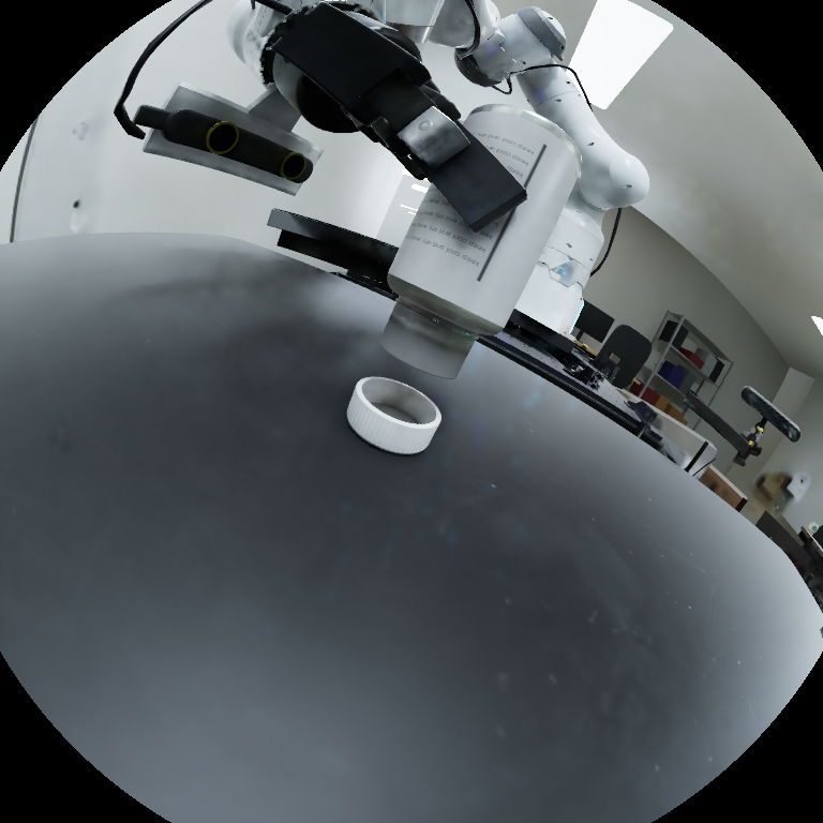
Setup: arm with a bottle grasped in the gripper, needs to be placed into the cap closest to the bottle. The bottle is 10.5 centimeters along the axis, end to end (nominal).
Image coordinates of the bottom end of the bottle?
(418, 358)

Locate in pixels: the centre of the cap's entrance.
(399, 400)

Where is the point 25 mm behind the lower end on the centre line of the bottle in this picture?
(444, 302)

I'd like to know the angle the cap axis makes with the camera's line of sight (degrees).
65°

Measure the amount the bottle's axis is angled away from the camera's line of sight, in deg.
77°

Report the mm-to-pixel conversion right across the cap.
2.3

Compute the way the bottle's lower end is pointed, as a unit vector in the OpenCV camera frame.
[-0.41, 0.83, 0.37]

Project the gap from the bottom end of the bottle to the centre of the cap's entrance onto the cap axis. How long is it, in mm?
20 mm

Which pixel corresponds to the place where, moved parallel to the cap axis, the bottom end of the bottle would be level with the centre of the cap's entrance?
(399, 399)

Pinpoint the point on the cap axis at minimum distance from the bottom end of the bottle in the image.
(418, 358)

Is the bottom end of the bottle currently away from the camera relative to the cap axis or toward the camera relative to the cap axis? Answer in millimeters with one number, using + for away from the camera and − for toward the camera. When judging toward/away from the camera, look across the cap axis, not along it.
1

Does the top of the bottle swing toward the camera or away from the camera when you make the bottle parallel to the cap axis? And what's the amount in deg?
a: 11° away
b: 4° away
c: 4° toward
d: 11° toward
c

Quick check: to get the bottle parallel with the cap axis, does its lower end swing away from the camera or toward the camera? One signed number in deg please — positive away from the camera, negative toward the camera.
4

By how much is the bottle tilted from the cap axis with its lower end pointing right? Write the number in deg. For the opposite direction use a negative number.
-1

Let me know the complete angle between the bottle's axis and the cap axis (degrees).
4°
